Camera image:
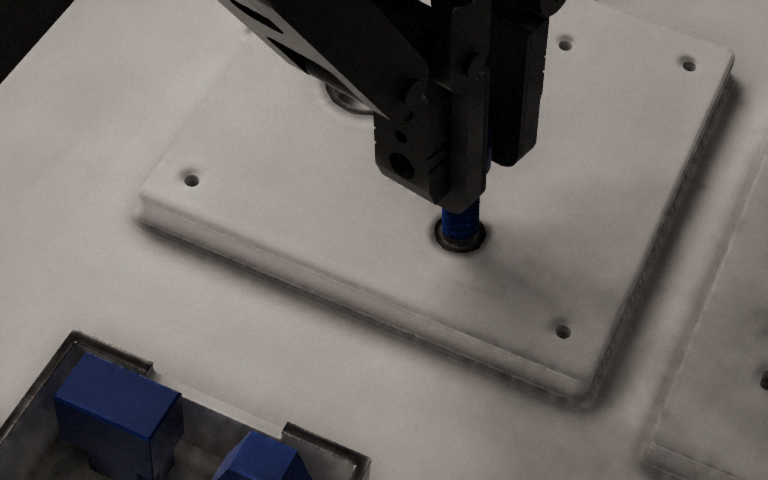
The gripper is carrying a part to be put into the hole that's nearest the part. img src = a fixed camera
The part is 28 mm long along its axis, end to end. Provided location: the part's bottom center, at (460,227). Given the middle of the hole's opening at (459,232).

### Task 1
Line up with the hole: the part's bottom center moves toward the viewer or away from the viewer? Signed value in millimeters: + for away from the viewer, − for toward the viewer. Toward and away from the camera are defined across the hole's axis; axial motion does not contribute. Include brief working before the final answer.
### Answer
Bottom at (460,227), hole at (459,232)
Gap along the axis ≈ 1.1 mm
Pushed straight in, it lands at (459,230)
Its miss has a component of 1.6 px away from the viewer
Scale that way ≈ 3.48 px/mm
Offset = 1.6 / 3.48 = 0.5 mm
Answer: -0.5
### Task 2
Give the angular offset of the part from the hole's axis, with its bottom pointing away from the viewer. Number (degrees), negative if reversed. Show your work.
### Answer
If it were straight, the part would be seen about 39° from end-on
It's seen about 42° from end-on
Its tail end leans 42 - 39 = 3° away from the viewer, so its bottom points toward the viewer
Answer: -3
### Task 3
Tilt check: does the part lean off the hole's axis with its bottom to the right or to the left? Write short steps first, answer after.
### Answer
Bottom at (460,227)
10 mm back along its center line: (460,196)
If it were straight, that would be at (465,199)
The difference has a component of 5.0 px to the left
At about 4.6 px/mm, that's 5.0 / 4.6 = 1.1 mm
Its tail end leans asin(1.1 / 10) = 6° that way, so its bottom points to the right
Answer: Right
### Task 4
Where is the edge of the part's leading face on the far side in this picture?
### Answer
(462,214)
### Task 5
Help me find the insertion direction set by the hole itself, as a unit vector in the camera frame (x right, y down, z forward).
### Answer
[-0.07, 0.62, 0.78]
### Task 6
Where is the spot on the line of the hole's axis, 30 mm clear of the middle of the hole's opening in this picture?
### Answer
(475,142)
